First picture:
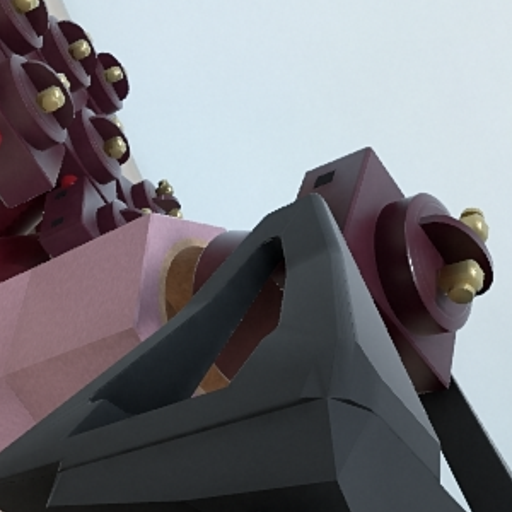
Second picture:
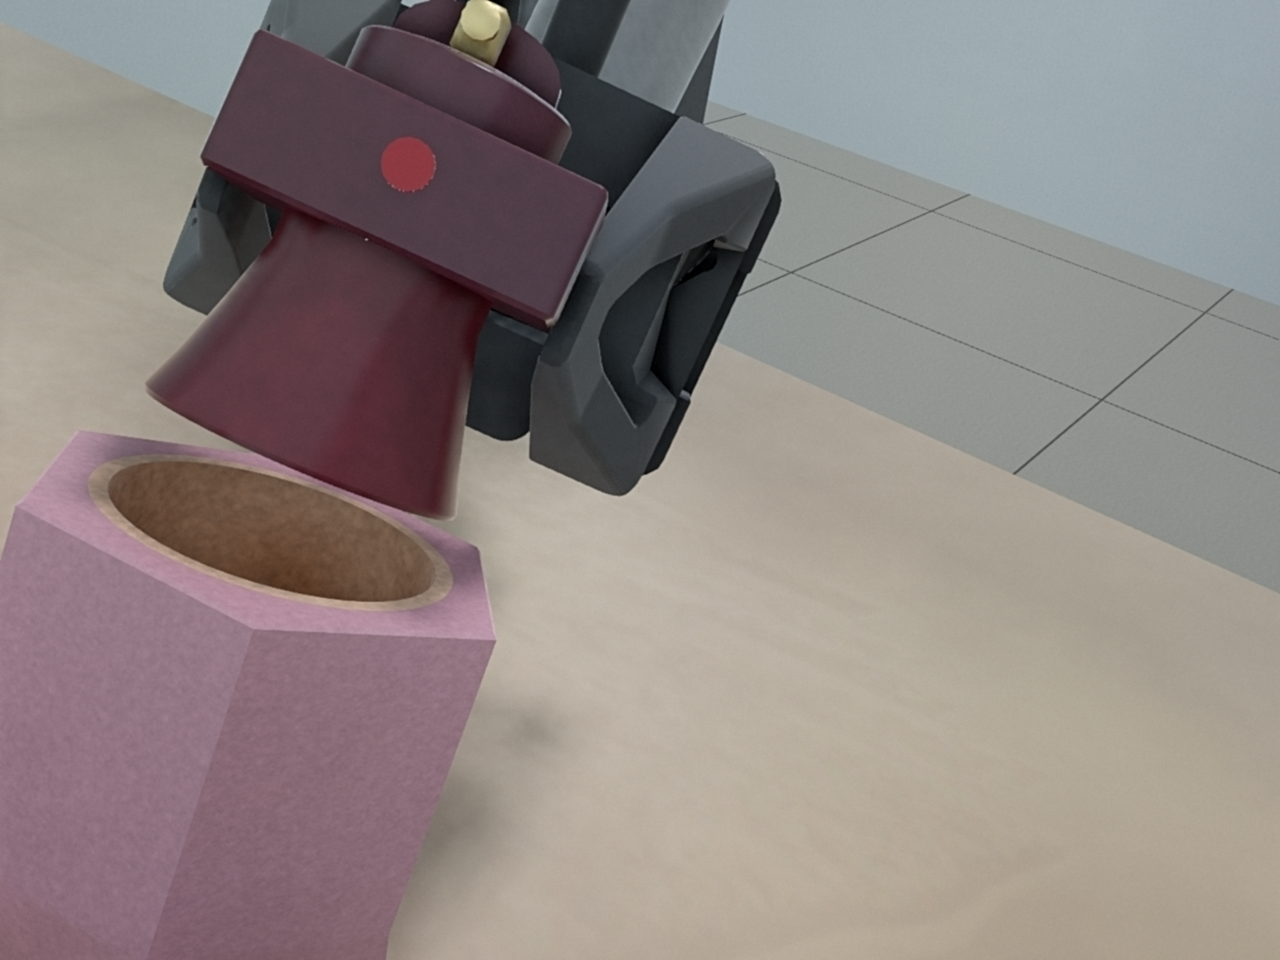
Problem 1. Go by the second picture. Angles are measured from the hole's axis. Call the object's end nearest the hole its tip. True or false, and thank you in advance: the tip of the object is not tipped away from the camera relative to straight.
True
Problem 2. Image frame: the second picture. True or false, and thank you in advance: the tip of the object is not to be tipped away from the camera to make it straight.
False
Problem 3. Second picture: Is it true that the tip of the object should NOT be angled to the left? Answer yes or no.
yes
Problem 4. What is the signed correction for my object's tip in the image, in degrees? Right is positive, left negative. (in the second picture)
6°
